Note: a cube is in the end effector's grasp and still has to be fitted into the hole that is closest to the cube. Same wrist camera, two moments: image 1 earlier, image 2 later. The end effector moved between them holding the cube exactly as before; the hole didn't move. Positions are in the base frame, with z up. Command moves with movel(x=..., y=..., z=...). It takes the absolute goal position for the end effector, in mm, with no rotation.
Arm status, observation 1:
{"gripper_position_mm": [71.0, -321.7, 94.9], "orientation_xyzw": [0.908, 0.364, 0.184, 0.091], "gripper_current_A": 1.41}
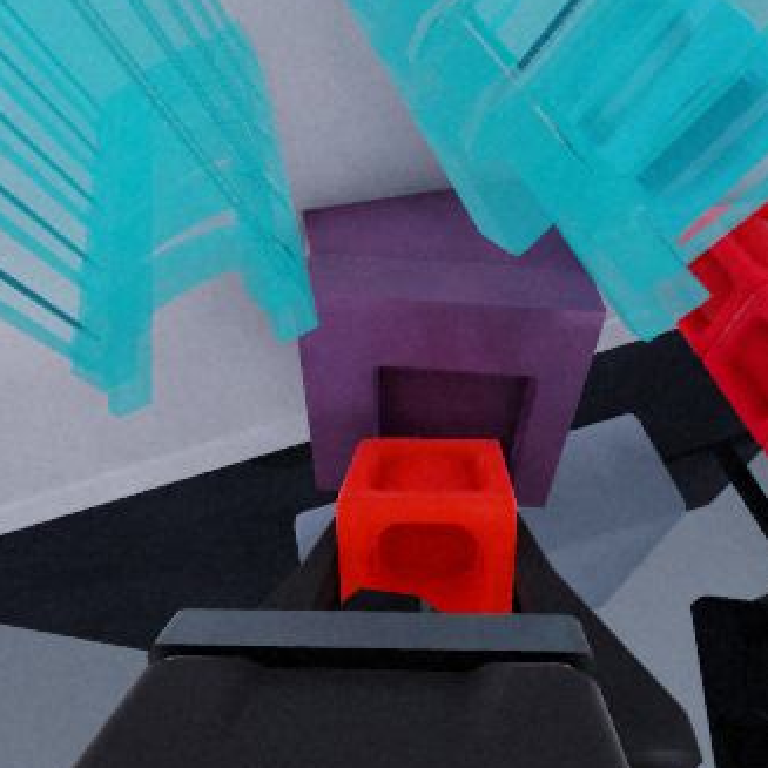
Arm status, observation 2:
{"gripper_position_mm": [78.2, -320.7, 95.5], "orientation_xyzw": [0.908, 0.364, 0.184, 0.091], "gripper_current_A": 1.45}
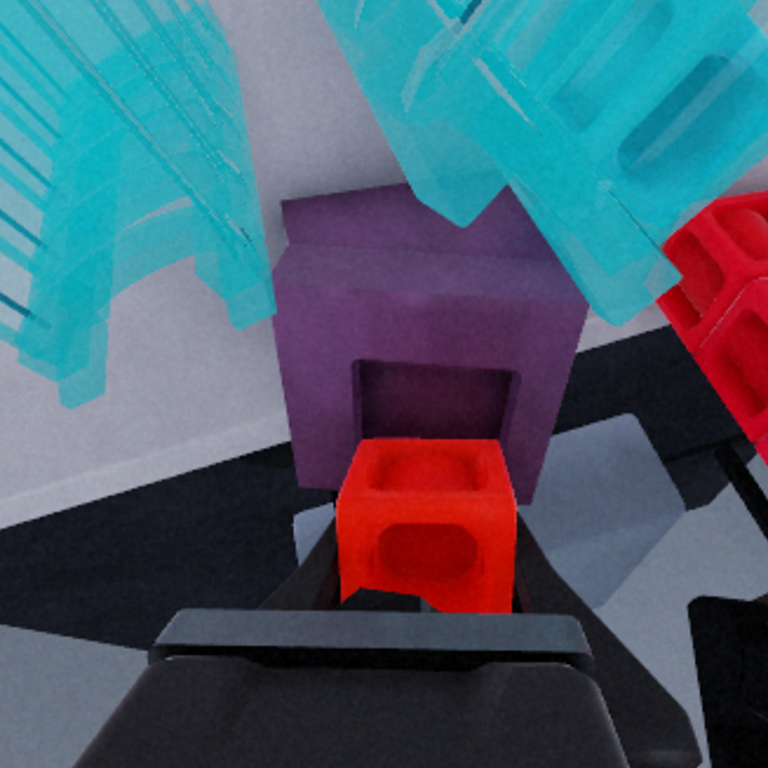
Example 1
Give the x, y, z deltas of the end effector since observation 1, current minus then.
[7.2, 1.0, 0.6]
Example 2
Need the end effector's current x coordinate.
78.2 mm
